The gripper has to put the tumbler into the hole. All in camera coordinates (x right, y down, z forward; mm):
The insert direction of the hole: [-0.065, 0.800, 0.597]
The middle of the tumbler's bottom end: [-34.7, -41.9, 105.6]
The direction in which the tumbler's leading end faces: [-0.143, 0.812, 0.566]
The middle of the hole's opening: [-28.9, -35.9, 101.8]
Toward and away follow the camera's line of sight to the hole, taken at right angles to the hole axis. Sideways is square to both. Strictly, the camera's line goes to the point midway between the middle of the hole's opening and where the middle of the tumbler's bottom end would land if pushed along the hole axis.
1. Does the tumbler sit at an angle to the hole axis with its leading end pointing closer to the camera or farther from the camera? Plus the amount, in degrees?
Closer, 0.5 degrees

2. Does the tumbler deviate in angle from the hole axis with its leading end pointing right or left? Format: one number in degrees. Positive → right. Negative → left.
-4.8

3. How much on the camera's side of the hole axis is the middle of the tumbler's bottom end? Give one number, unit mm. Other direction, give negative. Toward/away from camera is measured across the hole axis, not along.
-8.0

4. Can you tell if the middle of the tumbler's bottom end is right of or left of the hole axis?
Left
